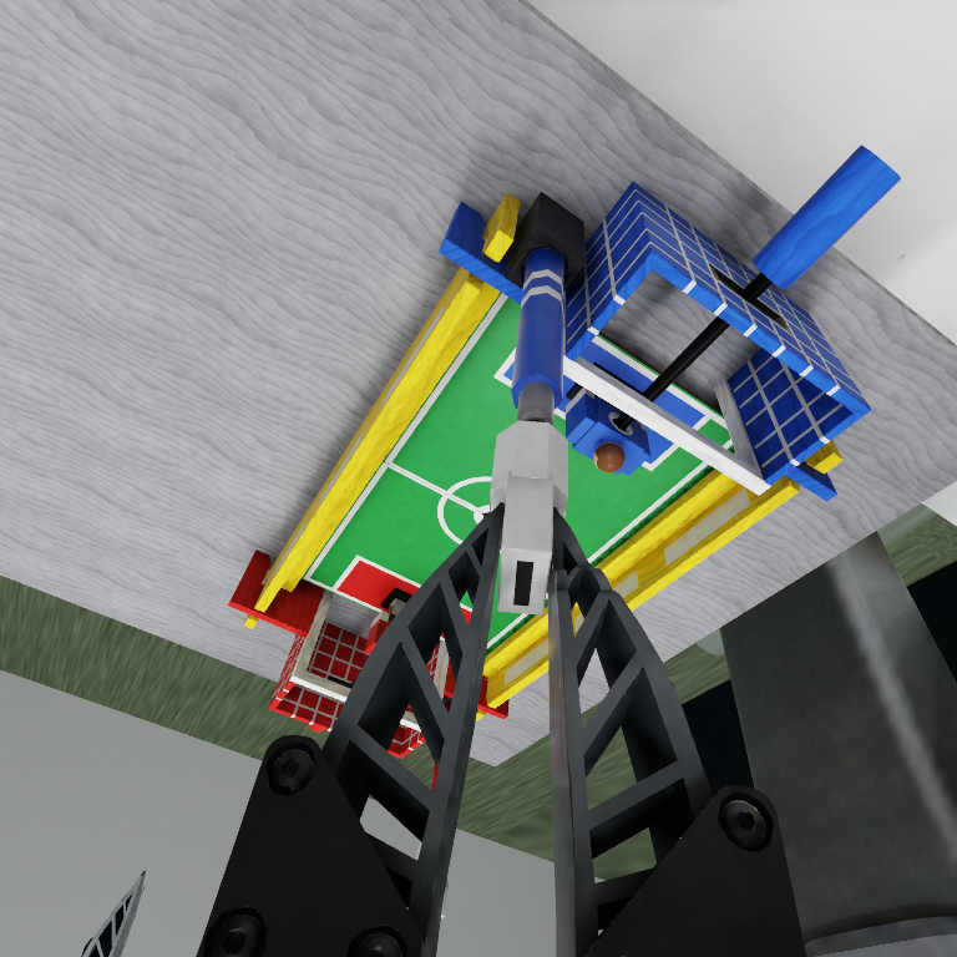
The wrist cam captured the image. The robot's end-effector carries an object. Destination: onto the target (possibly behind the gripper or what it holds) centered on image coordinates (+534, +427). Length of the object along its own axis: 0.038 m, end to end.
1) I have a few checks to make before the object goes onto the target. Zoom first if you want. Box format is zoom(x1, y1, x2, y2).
zoom(440, 370, 620, 550)
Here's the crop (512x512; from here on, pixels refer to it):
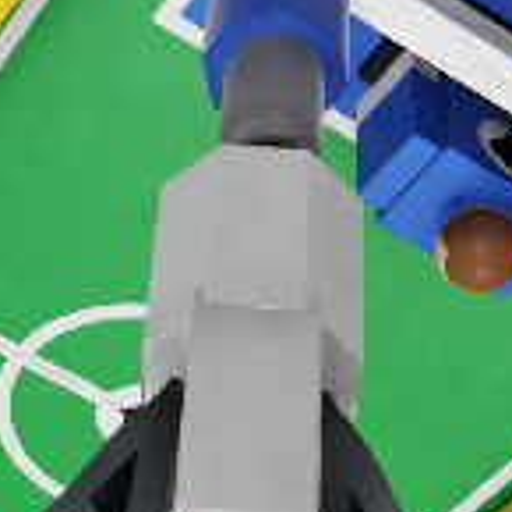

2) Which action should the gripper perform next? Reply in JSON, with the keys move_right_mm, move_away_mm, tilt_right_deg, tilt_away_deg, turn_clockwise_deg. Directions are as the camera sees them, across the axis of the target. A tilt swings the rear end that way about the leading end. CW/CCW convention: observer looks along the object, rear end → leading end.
{"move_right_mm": 0.5, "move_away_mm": -4.0, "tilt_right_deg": 0, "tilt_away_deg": -4, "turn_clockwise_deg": 0}

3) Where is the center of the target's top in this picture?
[269, 164]

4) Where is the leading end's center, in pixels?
[259, 221]

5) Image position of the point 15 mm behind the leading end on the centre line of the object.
[251, 356]

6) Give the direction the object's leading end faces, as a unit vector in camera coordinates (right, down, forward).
[0.10, -0.70, 0.70]

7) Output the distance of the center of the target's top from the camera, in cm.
14.2 cm

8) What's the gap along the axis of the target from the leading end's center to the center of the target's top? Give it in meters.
0.0024 m

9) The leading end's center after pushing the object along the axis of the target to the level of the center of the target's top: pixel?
[260, 203]

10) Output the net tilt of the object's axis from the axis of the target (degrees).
4
